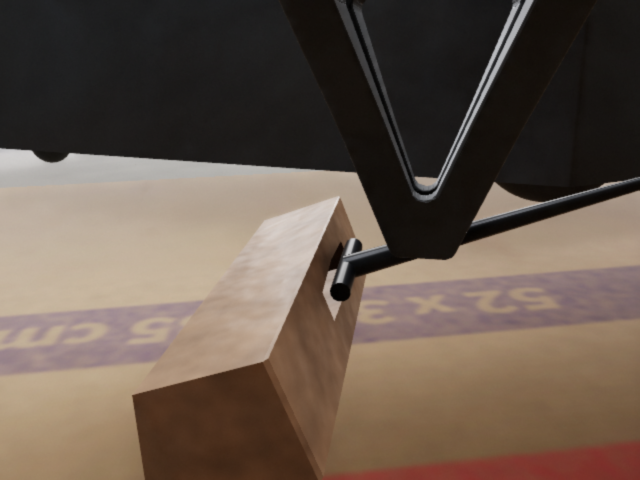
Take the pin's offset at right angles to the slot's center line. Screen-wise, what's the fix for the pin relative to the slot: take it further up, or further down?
Take it further down on the screen.
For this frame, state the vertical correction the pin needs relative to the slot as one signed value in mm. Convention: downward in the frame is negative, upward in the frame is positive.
-2 mm
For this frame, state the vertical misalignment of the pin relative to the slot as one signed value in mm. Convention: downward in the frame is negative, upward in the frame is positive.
+2 mm
